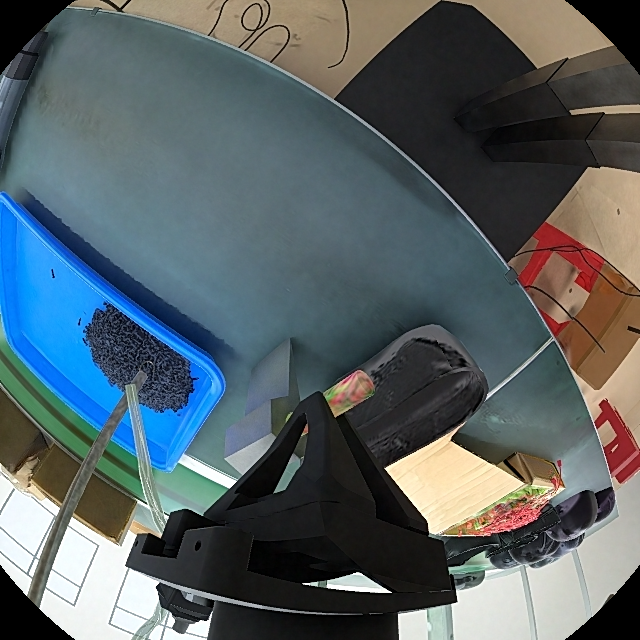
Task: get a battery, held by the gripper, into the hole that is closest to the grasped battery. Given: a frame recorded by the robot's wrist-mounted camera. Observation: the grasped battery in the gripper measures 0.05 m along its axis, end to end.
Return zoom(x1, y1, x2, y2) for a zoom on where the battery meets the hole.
zoom(250, 350, 380, 480)
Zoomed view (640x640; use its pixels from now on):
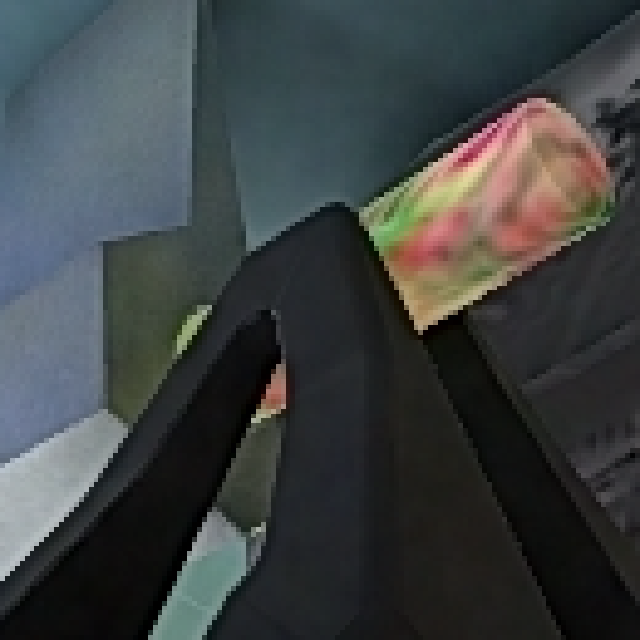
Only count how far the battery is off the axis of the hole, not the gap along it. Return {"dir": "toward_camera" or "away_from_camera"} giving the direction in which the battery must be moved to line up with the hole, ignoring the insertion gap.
{"dir": "away_from_camera"}
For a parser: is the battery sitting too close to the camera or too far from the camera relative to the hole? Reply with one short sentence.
It is too close to the camera.
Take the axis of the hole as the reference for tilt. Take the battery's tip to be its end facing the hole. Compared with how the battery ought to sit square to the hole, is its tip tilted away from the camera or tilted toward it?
Toward it
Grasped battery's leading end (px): [217, 374]
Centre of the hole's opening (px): [229, 368]
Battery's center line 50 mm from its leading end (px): [578, 153]
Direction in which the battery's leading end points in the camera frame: [-0.73, 0.59, 0.35]
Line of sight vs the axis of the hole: 50 degrees
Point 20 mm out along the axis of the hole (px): [353, 295]
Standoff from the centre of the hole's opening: 1.6 mm
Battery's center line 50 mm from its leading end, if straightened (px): [570, 159]
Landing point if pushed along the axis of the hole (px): [207, 379]
